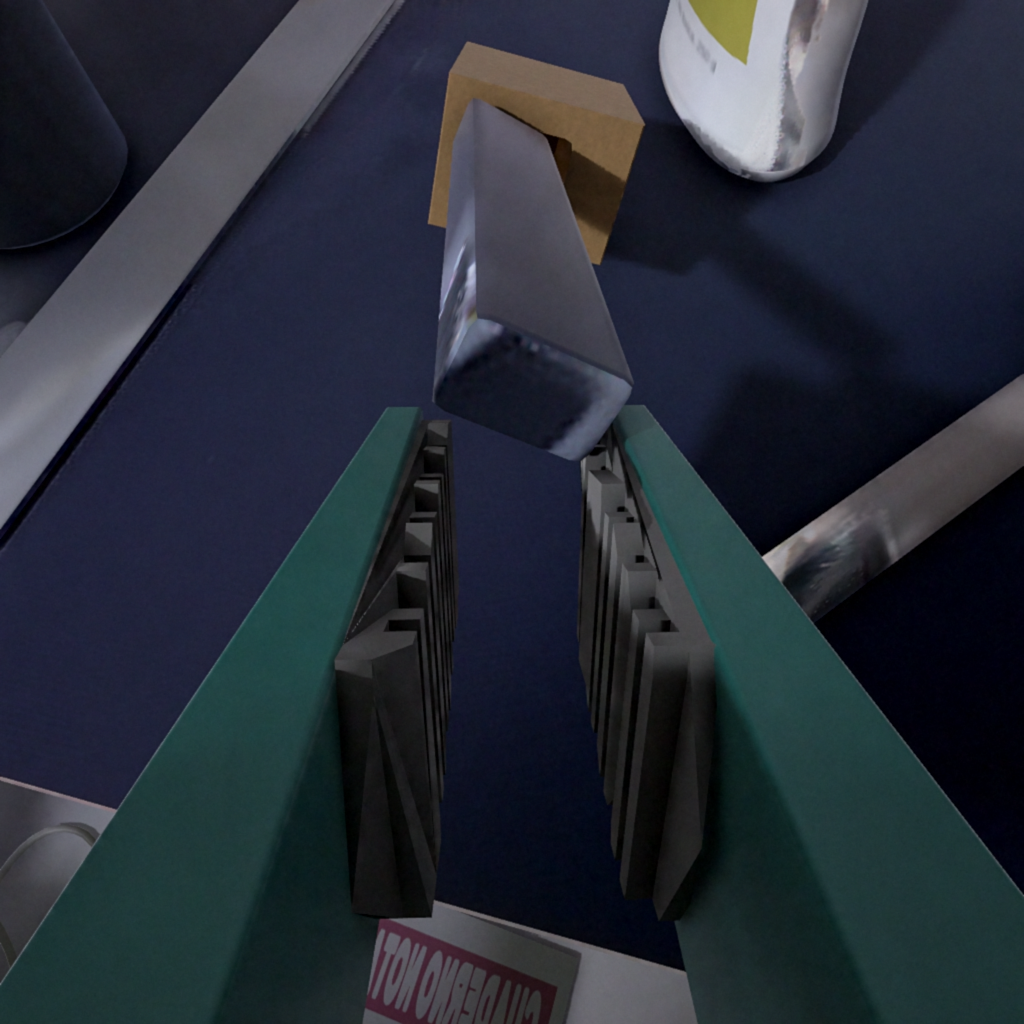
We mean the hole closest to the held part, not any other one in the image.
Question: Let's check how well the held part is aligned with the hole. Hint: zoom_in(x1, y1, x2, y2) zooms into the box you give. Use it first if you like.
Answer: zoom_in(370, 60, 610, 300)
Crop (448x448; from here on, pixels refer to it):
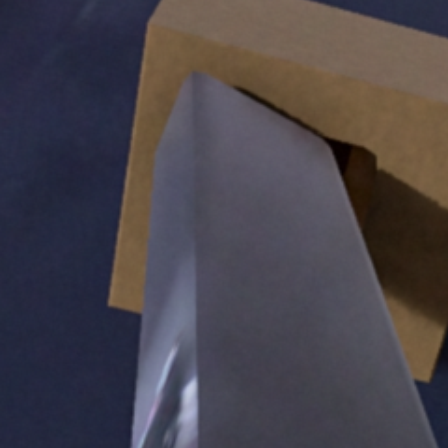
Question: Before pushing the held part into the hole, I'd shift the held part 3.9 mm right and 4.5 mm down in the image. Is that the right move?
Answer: No. Tilt the held part's rear end 4.1° left, pivoting on its leading end. Turn it 13.9° counterclockwise, as seen from its rear end. Then make that move, and guide it straight in.
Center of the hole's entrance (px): (281, 193)
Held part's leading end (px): (241, 154)
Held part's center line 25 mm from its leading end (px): (251, 225)
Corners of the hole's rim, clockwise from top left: (206, 105), (382, 151), (350, 275), (184, 234)
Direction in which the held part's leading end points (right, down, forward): [-0.05, -0.65, 0.76]
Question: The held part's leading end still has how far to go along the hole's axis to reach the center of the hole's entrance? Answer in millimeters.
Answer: Hard to tell when looking along the axis: about 0 to 9 mm. A look from the side would settle it.
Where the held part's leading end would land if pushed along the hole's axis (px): (243, 146)
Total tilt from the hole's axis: 4.1°
